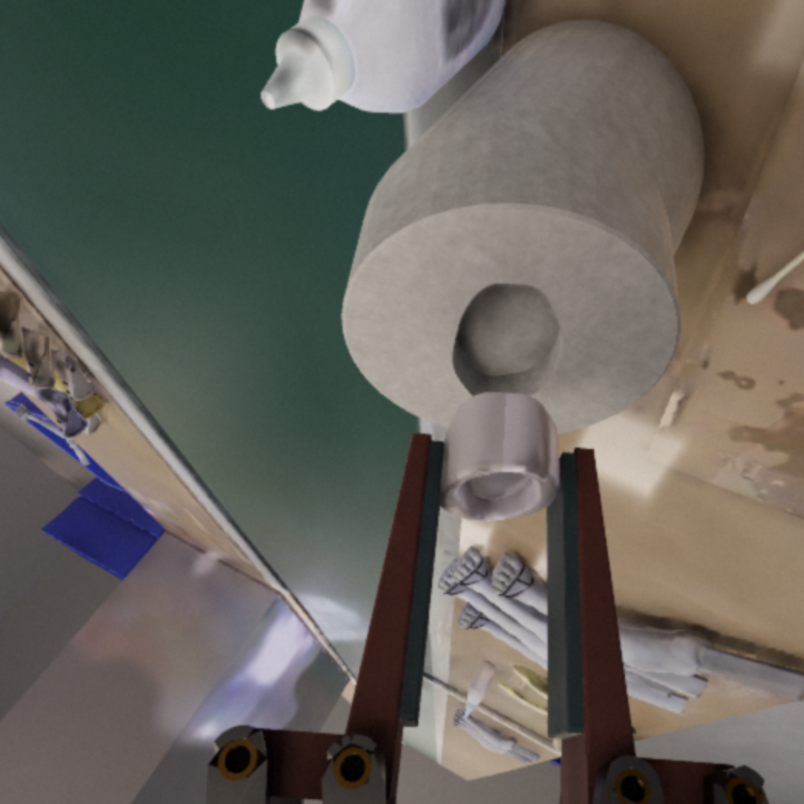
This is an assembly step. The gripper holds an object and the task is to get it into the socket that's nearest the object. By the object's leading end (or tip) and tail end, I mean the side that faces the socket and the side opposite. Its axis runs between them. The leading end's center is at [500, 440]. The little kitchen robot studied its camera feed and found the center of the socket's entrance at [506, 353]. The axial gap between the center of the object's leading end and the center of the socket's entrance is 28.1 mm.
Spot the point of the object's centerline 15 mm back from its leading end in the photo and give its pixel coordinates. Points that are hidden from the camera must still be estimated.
[497, 497]

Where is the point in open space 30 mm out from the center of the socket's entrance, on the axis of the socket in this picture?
[500, 447]

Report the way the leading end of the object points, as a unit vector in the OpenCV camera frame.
[0.07, -0.93, 0.36]

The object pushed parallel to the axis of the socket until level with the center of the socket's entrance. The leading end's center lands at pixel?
[505, 352]

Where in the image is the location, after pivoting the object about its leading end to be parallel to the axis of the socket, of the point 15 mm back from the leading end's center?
[496, 494]

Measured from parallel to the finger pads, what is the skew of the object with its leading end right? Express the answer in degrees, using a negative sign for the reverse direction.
0

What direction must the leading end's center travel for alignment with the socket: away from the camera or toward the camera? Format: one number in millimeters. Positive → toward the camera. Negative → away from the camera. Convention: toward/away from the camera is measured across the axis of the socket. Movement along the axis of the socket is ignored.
-0.1

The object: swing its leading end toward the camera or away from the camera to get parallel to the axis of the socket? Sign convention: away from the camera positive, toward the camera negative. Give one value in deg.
6

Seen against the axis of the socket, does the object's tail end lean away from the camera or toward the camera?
Away

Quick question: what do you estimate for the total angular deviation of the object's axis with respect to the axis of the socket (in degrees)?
6°
